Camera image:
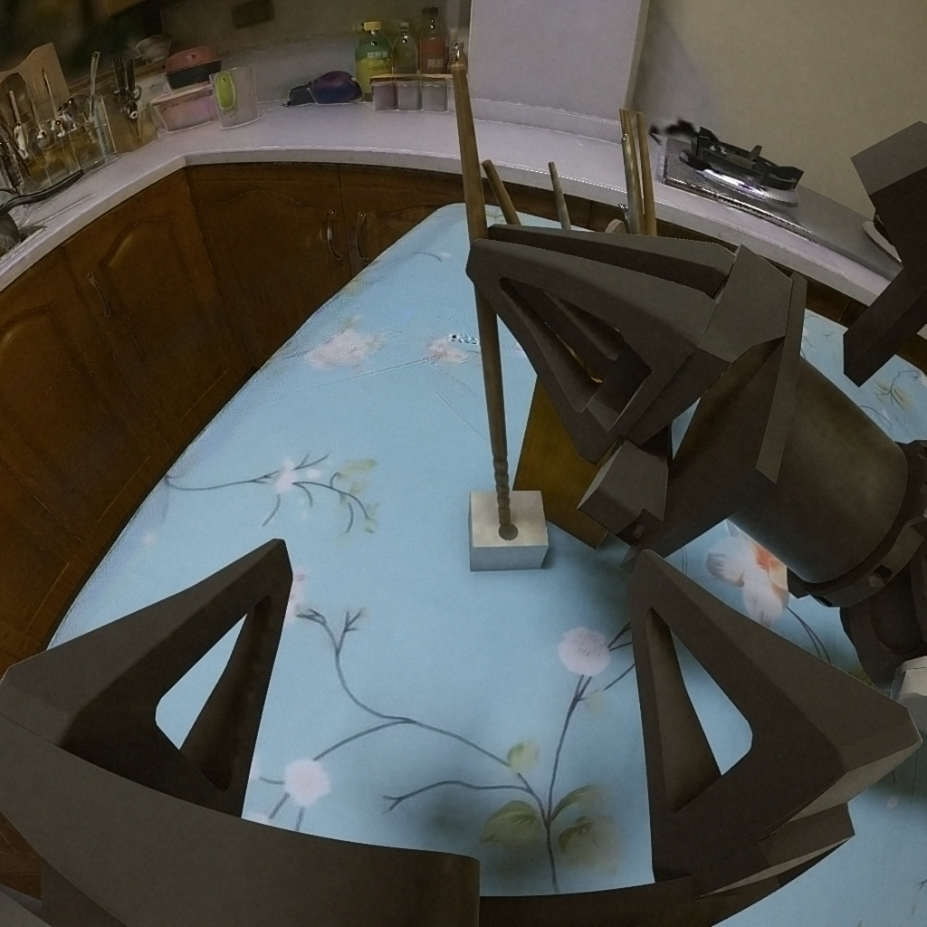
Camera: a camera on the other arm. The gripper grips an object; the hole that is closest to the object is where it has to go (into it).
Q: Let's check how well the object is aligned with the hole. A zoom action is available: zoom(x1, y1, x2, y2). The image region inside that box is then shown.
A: zoom(450, 460, 550, 560)
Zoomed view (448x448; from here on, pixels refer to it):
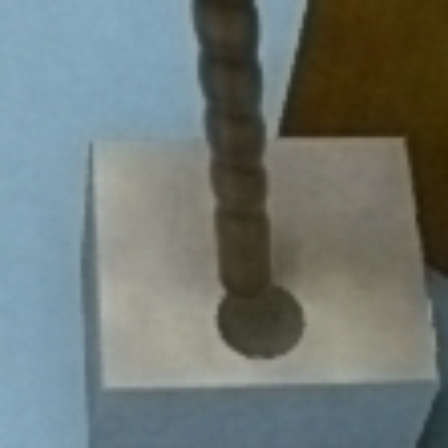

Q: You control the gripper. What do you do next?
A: Swing the object's rear end 8° to the right, pivoting on its lower end. Shift the object 0.31 cm to the right and 0.53 cm nearer to the camera. Then push it straight in.
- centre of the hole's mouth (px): (260,320)
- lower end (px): (246,277)
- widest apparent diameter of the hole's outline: 90 px
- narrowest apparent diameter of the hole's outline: 78 px
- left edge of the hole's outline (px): (216,311)
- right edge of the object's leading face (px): (274,281)
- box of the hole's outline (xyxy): [215, 281, 305, 360]
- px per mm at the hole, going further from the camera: 6.4
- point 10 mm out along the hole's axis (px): (268,283)
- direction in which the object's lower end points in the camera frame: [0.11, 0.61, 0.78]
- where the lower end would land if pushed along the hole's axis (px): (245,283)
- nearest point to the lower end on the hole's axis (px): (261,315)
